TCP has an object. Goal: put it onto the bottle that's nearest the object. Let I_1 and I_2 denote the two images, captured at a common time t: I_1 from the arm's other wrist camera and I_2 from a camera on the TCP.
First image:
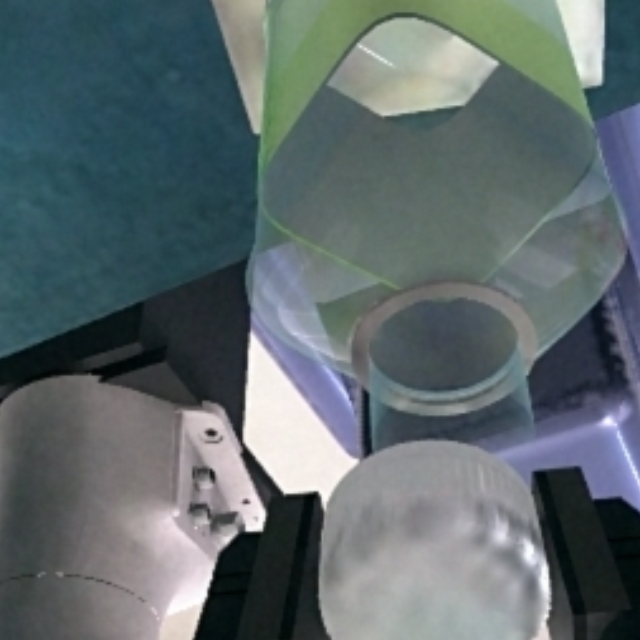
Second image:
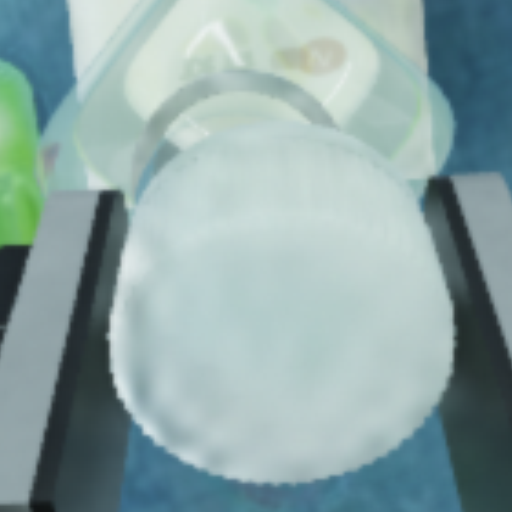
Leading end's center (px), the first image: (430, 526)
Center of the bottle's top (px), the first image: (444, 354)
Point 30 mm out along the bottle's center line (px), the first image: (459, 494)
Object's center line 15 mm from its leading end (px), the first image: (434, 595)
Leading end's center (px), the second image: (277, 253)
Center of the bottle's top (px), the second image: (241, 180)
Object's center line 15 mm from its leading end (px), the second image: (282, 344)
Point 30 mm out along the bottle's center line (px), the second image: (235, 244)
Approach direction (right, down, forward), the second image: [-0.01, -0.17, 0.98]
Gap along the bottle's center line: 35.1 mm
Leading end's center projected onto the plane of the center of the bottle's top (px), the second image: (274, 176)
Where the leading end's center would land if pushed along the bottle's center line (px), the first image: (416, 359)

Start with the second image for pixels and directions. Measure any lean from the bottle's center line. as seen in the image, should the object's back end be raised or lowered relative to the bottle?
it should be raised.

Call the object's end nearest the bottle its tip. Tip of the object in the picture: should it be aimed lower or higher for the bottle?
lower

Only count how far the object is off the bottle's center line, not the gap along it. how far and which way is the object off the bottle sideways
4.7 mm right

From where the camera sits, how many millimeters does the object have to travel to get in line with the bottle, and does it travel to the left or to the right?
4.7 mm, to the left

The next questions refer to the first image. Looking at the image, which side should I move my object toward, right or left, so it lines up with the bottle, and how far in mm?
Right, 4.7 mm

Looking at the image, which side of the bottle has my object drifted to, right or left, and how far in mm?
Left, 4.7 mm
